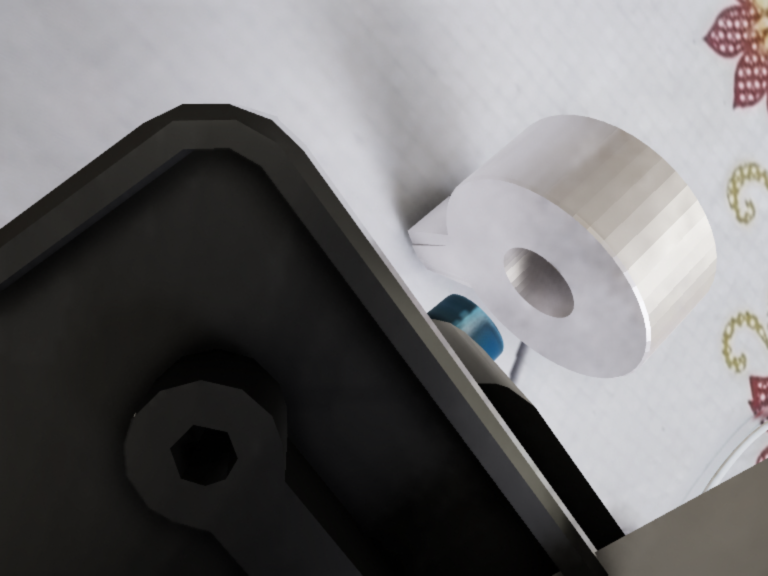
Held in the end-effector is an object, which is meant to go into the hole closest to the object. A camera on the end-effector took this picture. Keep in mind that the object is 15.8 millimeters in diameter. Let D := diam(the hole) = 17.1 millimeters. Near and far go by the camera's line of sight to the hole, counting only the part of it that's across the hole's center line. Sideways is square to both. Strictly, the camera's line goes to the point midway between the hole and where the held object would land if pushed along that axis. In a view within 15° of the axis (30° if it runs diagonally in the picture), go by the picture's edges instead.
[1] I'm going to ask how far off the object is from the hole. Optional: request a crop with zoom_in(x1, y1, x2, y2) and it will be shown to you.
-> zoom_in(430, 180, 640, 390)
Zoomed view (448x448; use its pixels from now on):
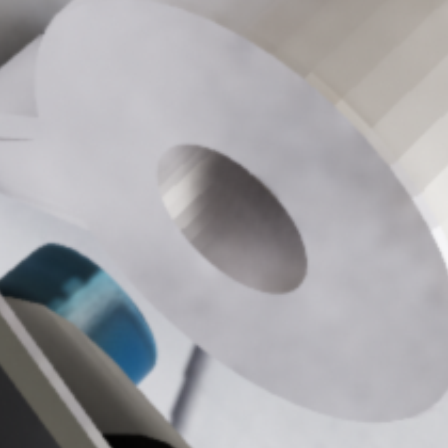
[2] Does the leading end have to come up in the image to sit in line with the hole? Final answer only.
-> No
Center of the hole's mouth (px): x=229, y=220
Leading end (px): x=96, y=307
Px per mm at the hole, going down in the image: 11.1
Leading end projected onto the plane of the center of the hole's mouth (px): x=206, y=203
